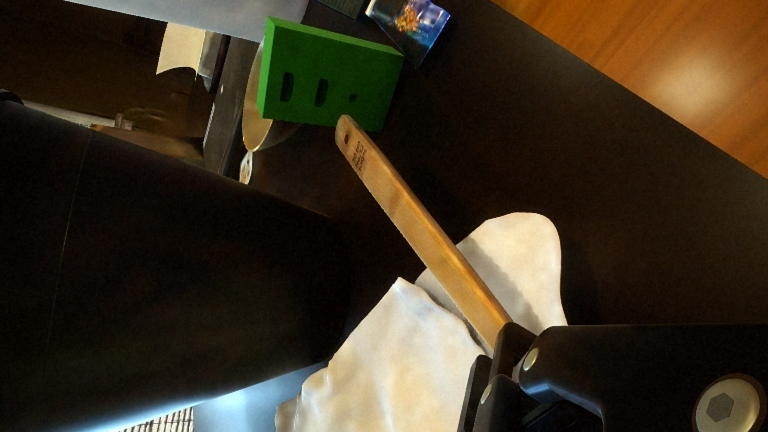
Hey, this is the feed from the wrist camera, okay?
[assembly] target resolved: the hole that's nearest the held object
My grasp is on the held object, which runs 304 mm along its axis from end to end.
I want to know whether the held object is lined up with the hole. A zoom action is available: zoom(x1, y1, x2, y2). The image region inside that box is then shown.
zoom(250, 60, 410, 220)
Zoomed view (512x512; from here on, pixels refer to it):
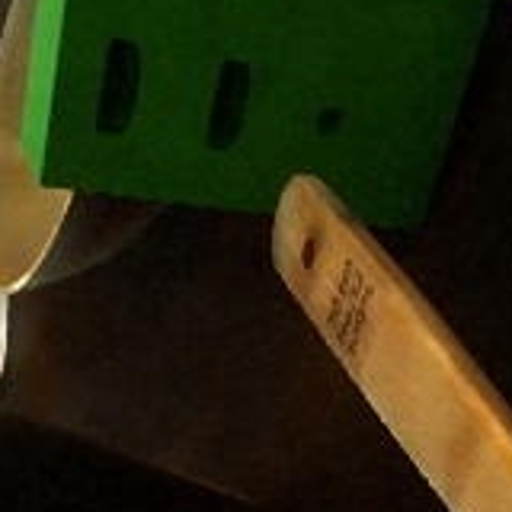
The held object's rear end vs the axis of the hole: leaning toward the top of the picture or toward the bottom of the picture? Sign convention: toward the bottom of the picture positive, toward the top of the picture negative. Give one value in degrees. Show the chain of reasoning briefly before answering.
Leading end at [290, 214]
50 mm back along its center line: [379, 329]
If it were straight, that would be at [377, 333]
The difference has a component of 4.1 px toward the top of the picture
At about 4.56 px/mm, that's 4.1 / 4.56 = 0.9 mm
Its rear end leans asin(0.9 / 50) = 1° that way, so its leading end points toward the bottom of the picture
So: -1
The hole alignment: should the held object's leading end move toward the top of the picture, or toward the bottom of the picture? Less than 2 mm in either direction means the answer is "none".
Down
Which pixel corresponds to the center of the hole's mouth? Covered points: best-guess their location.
[229, 106]
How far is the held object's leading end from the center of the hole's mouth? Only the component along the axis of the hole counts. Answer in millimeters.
70.2 mm
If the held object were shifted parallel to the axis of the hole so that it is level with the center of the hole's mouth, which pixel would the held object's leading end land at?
[201, 91]
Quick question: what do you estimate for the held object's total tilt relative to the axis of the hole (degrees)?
1
